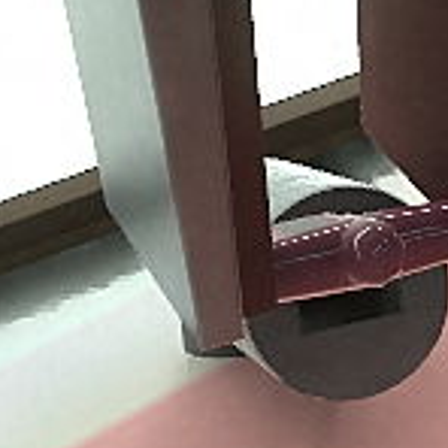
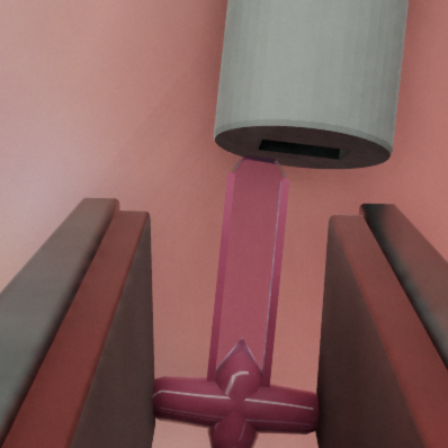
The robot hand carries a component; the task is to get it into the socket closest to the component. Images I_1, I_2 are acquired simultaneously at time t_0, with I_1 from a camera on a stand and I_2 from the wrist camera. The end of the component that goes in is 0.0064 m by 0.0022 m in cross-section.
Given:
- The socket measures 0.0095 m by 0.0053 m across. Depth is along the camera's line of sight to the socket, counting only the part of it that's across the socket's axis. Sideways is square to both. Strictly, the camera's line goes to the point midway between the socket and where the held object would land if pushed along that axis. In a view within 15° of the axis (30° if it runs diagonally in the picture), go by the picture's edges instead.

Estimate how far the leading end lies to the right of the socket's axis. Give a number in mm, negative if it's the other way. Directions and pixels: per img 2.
-4.4

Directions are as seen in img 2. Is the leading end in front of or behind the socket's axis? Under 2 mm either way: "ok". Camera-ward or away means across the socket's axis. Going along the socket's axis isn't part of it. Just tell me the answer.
In front

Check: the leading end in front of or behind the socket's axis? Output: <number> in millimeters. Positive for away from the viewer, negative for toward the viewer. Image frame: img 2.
-7.7

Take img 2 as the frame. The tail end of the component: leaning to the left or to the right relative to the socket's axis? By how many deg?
Right, 1°

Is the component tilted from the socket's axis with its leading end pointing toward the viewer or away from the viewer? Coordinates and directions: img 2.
Away

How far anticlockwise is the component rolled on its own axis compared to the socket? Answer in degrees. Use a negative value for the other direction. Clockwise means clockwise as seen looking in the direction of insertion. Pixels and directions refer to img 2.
2

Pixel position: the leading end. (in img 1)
(290, 232)

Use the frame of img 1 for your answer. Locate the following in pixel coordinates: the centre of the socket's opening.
(348, 294)

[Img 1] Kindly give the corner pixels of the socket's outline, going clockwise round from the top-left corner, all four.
(294, 277), (392, 256), (401, 312), (304, 333)

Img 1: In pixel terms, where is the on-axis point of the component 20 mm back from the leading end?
(345, 246)

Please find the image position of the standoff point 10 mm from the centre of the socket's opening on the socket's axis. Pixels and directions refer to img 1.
(376, 309)

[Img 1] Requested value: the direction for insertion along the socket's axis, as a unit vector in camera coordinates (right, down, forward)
[-0.22, -0.26, 0.94]

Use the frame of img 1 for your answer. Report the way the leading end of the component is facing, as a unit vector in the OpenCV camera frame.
[-0.22, -0.22, 0.95]

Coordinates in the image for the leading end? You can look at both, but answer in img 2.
(260, 159)

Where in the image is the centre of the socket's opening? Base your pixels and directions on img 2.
(301, 149)

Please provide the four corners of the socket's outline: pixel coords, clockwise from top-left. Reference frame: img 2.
(262, 139), (347, 149), (338, 159), (258, 149)

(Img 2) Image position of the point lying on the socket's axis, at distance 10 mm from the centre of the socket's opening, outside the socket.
(292, 237)

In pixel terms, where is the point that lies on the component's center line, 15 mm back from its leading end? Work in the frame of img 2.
(245, 303)

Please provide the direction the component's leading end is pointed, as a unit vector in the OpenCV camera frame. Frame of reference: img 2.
[0.10, -0.99, 0.04]

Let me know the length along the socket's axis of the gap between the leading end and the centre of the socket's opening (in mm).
3.2 mm

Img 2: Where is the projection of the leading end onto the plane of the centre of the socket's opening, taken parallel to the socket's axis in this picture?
(263, 128)

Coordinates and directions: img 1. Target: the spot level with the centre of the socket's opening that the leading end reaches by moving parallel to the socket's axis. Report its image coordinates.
(282, 228)
